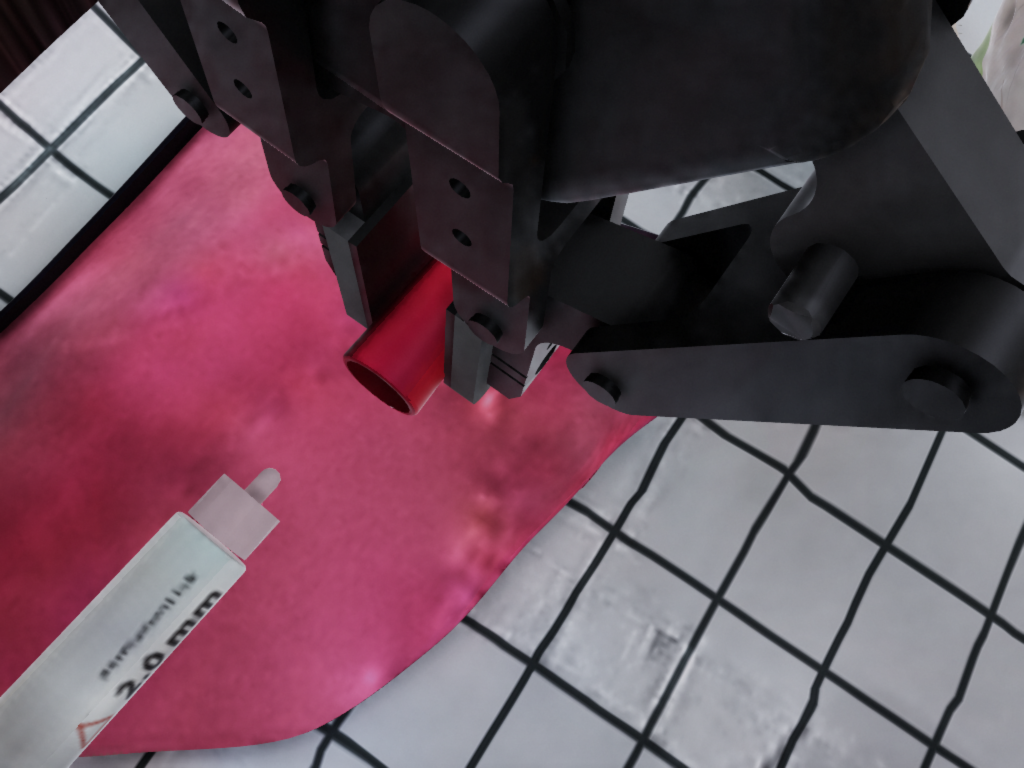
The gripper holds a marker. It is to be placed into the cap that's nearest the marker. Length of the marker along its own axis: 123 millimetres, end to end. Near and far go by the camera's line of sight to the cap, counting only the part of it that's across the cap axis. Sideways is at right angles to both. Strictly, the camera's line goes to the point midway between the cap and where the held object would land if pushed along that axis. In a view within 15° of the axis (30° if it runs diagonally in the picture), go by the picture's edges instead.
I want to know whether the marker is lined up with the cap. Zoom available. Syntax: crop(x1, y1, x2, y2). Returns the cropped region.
crop(50, 270, 520, 740)
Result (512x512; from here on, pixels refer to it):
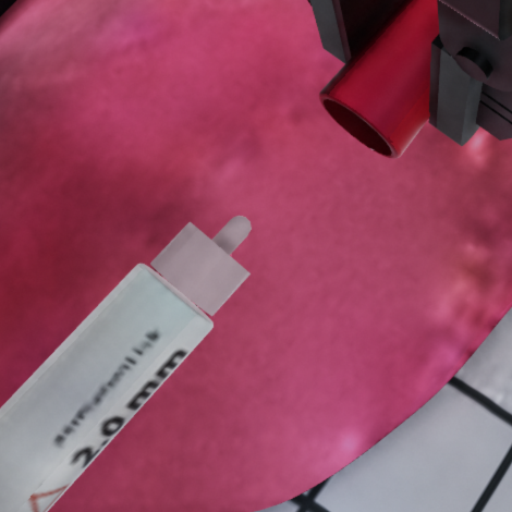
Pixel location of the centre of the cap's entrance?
(357, 127)
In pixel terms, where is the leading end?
(247, 218)
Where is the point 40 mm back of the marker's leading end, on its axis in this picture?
(56, 424)
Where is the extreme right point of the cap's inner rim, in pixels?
(391, 155)
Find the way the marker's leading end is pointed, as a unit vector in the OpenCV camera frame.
[0.62, -0.73, 0.28]
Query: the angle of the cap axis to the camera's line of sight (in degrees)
78 deg
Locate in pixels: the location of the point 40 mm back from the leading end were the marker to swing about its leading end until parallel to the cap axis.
(66, 433)
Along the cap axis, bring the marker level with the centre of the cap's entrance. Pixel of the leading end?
(332, 117)
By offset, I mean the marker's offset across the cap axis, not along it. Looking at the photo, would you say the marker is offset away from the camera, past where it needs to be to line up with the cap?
Yes
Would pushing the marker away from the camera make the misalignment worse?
Yes
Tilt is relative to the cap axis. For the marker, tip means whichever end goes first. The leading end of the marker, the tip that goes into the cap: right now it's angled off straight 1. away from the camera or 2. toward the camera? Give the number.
2
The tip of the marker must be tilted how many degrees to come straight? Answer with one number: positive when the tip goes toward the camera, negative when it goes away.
-2°
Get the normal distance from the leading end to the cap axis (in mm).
6.9 mm
